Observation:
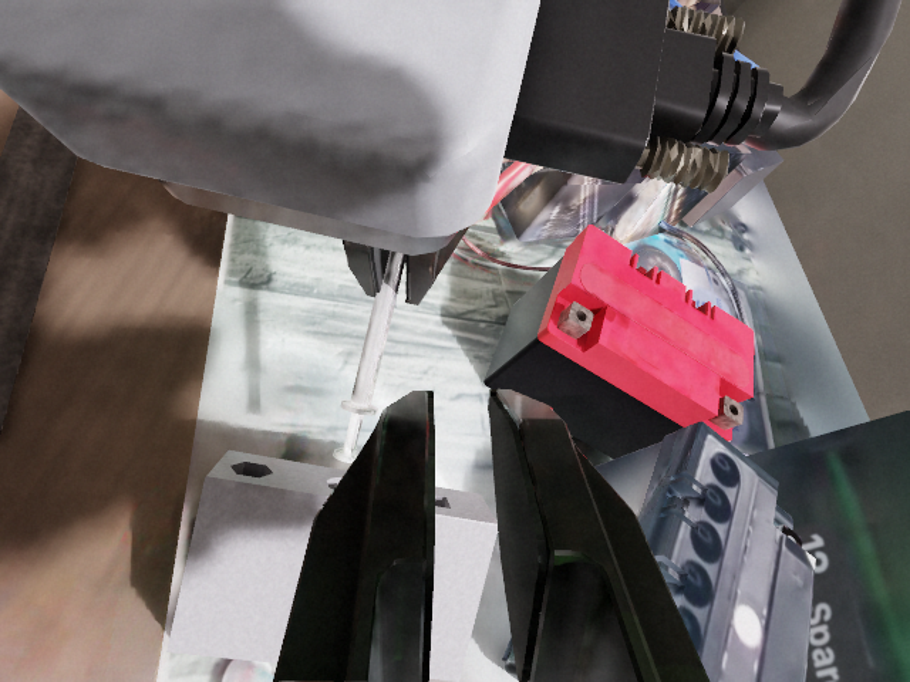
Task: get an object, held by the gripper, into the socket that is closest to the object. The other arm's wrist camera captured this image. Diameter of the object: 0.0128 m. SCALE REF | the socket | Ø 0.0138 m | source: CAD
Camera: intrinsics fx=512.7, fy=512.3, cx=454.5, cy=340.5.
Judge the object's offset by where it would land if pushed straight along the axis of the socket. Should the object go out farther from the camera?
No
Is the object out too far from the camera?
Yes
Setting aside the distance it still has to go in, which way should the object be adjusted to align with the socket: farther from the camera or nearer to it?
Nearer
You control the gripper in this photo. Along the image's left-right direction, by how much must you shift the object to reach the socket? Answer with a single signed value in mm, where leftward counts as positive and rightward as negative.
-2.0 mm
